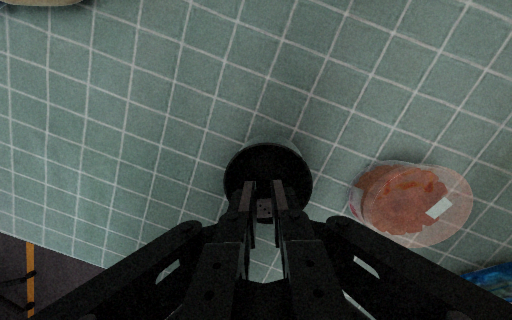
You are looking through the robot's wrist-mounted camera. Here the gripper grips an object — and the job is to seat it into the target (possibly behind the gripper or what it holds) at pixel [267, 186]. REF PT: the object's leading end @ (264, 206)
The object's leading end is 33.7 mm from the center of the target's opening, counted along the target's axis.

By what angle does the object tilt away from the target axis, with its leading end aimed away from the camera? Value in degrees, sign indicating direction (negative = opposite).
23.6
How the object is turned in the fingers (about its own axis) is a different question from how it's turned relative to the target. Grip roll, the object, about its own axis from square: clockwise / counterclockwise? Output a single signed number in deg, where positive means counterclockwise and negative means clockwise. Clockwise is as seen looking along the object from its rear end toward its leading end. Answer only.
4.2
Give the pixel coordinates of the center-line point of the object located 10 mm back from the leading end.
(264, 208)
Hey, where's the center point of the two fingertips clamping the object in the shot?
(264, 199)
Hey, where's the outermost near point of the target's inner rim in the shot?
(271, 144)
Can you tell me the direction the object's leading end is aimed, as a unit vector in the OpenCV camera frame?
[0.04, 0.09, 0.99]
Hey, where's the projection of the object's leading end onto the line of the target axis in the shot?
(264, 207)
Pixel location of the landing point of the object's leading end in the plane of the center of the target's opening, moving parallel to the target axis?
(266, 185)
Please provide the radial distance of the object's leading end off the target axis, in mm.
0.3
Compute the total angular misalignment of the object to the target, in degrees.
23.7
